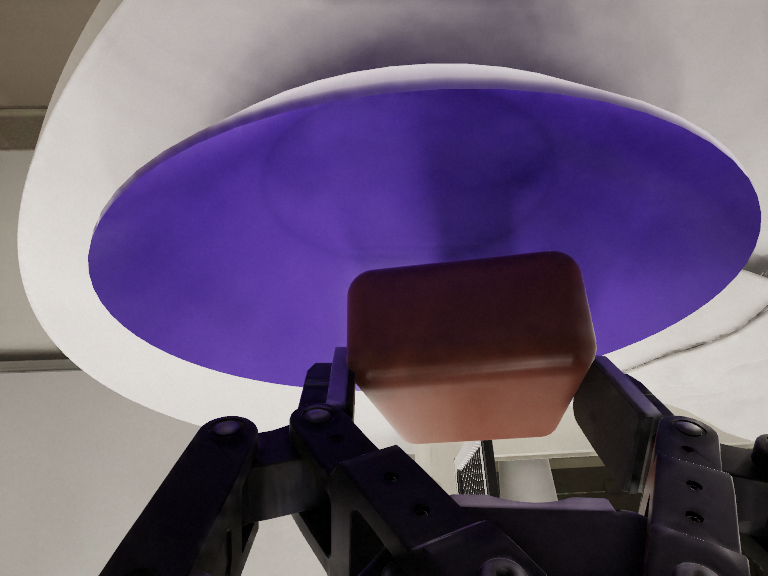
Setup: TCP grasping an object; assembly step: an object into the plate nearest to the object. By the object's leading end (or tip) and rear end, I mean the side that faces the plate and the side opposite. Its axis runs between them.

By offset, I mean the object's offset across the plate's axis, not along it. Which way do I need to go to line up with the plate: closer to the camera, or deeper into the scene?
Closer to the camera.
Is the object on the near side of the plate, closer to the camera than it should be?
No
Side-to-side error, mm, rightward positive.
16.4 mm
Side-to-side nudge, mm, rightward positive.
-16.4 mm
